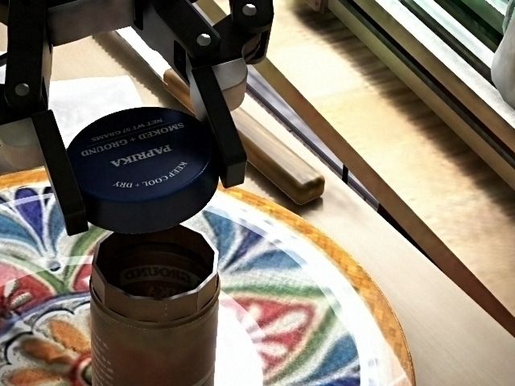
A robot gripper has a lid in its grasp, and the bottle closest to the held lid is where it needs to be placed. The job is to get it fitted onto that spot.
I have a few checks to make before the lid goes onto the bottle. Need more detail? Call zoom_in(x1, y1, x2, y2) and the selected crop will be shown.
zoom_in(0, 70, 310, 380)
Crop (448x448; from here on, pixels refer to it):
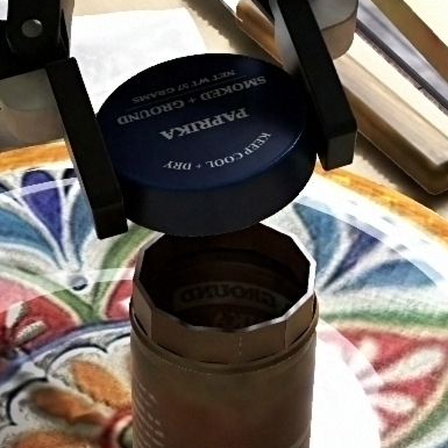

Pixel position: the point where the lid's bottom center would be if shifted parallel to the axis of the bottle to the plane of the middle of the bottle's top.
(206, 253)

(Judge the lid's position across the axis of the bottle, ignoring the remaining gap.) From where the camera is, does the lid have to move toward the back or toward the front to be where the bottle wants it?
front

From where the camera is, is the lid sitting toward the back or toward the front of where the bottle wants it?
back

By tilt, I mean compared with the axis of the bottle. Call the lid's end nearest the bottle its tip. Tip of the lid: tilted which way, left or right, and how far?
8° to the right

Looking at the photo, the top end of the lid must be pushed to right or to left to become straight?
right

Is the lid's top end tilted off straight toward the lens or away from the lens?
Toward the lens, 3 degrees.

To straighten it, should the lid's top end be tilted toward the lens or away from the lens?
Away from the lens, 3 degrees.

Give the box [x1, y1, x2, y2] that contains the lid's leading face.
[101, 94, 316, 236]

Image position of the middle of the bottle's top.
(225, 270)

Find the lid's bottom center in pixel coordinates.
(208, 162)

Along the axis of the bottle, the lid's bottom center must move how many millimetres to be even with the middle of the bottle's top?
28 mm

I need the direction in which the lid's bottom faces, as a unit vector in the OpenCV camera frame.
[0.07, 0.75, 0.66]
